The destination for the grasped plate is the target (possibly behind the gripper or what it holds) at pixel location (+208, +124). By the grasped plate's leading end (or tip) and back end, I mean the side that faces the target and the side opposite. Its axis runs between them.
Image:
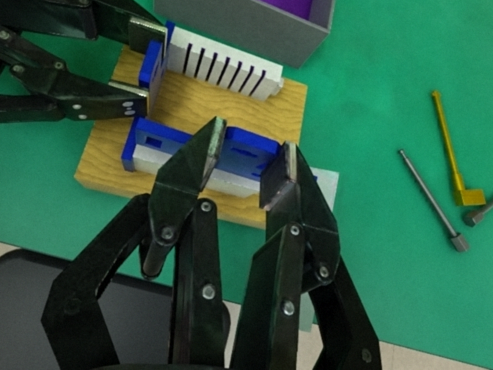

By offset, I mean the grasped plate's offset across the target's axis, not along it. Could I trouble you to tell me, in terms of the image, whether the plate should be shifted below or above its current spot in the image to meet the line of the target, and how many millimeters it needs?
Above, 40 mm
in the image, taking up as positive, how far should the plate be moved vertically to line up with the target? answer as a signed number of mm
+40 mm
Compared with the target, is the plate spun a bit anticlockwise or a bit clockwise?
clockwise
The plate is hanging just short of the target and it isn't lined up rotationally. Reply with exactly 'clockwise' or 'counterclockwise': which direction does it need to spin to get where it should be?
counterclockwise
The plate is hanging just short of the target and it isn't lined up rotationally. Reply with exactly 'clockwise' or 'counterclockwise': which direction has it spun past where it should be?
clockwise
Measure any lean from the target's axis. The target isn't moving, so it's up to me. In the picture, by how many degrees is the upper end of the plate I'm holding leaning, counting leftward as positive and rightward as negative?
-2°
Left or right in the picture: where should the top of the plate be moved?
Left
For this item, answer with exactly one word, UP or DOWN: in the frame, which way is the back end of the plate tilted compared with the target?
DOWN
